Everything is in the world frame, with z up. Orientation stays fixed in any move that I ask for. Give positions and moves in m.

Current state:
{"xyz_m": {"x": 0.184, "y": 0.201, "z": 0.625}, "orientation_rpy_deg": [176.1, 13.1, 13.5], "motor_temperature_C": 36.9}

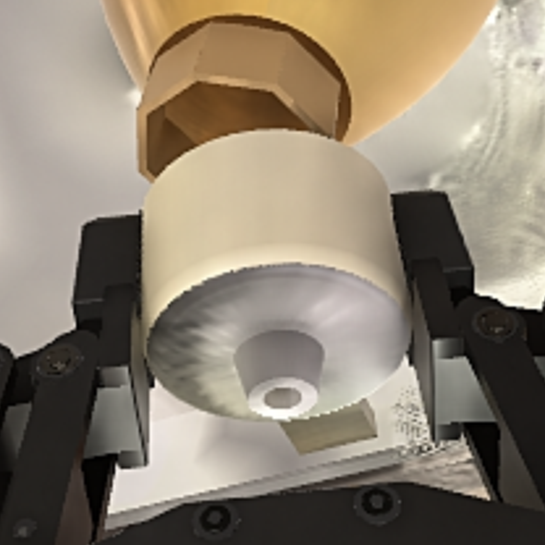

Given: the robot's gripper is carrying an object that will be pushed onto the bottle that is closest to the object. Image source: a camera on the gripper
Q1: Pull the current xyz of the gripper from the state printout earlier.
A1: {"x": 0.184, "y": 0.201, "z": 0.625}
